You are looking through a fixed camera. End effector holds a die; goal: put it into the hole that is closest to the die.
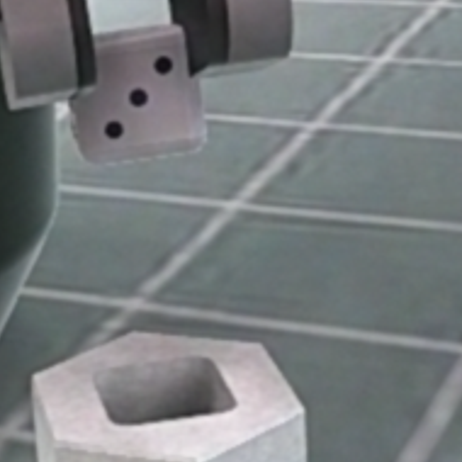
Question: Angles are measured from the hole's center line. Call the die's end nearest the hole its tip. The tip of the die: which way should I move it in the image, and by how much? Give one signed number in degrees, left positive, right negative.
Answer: 4°

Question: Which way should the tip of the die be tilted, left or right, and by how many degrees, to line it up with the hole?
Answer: Left, 4 degrees

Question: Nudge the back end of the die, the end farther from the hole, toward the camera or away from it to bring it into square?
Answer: Toward the camera

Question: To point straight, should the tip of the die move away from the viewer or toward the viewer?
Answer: away

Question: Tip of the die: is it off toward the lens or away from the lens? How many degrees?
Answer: Toward the lens, 14°

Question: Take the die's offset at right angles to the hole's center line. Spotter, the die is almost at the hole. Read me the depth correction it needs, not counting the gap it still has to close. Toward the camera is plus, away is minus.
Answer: +1.5 mm

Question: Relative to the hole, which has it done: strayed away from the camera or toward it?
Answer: away

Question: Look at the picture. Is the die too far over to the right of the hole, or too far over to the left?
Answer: left
